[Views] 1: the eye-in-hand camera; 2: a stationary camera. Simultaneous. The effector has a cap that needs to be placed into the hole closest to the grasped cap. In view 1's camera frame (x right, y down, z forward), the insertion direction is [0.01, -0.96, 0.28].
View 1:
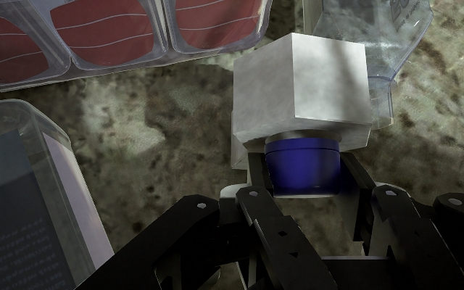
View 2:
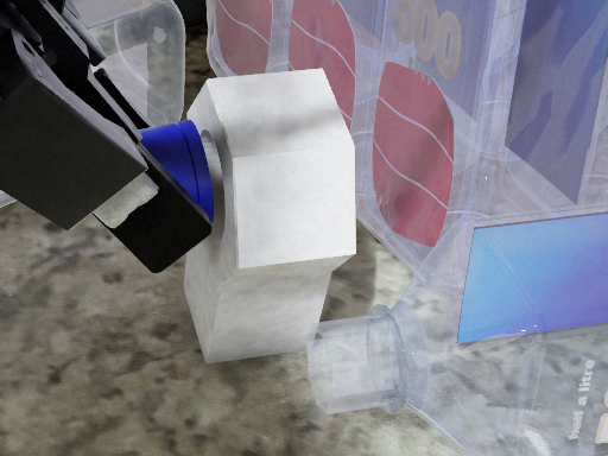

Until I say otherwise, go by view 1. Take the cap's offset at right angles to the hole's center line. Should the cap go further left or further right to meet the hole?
right

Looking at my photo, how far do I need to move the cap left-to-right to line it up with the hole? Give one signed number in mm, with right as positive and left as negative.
+1 mm

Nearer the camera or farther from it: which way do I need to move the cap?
Farther from it.

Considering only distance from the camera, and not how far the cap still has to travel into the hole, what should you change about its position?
Move it farther from the camera

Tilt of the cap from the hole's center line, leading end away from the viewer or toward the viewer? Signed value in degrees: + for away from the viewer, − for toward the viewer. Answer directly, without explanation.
-5

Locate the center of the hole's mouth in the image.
(302, 141)

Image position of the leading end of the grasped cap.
(301, 145)

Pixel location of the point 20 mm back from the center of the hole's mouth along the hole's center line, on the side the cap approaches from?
(304, 185)

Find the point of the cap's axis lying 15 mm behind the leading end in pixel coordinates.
(302, 180)

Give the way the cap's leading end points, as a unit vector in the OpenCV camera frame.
[-0.01, -0.98, 0.19]

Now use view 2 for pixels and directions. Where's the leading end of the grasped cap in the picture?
(199, 172)

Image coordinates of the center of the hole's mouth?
(210, 186)

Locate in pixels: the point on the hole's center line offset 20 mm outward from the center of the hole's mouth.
(143, 194)

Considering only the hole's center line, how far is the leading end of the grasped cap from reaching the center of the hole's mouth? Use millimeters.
3 mm

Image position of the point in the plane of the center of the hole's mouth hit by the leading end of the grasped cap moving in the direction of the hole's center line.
(209, 171)

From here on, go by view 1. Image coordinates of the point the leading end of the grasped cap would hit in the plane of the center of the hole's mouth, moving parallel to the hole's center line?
(300, 138)

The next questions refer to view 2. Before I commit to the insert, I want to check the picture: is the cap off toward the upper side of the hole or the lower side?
It's off toward the upper side in the picture.

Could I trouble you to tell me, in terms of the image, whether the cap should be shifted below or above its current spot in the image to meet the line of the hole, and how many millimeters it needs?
Below, 4 mm
